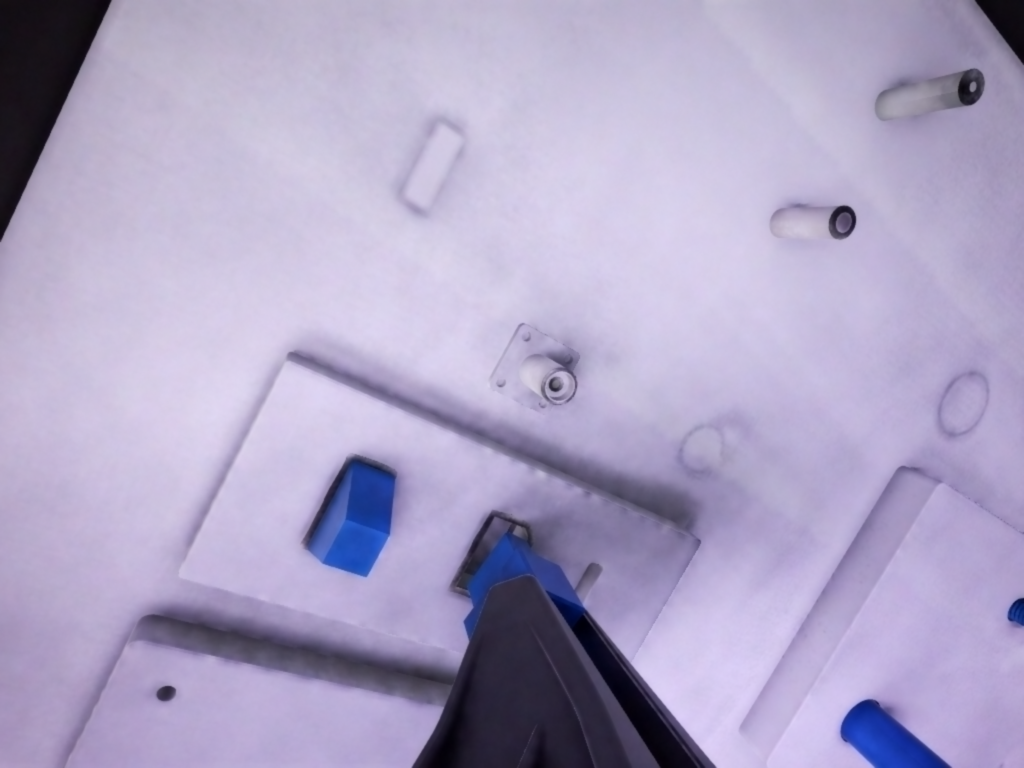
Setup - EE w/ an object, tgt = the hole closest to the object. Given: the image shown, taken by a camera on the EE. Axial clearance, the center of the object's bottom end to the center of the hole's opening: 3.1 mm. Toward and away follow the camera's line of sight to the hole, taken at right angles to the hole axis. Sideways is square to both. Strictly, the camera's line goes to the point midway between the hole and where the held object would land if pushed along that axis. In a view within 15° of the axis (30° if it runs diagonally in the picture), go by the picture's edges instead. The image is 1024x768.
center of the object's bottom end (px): [499, 565]
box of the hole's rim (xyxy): [457, 517, 528, 596]
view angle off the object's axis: 38°
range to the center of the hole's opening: 14.5 cm
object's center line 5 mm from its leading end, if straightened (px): [506, 577]
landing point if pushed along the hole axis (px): [495, 558]
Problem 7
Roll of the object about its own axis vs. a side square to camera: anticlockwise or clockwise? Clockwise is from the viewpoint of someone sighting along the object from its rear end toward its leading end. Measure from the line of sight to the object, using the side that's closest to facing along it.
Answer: anticlockwise
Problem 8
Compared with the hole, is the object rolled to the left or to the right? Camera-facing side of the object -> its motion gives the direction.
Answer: right
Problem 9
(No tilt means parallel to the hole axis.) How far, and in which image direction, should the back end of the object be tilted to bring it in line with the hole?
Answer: 4° to the right
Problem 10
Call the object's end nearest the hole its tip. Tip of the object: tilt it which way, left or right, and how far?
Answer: 4° to the left
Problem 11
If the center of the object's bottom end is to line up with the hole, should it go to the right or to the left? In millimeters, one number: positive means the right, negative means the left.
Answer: -0.1
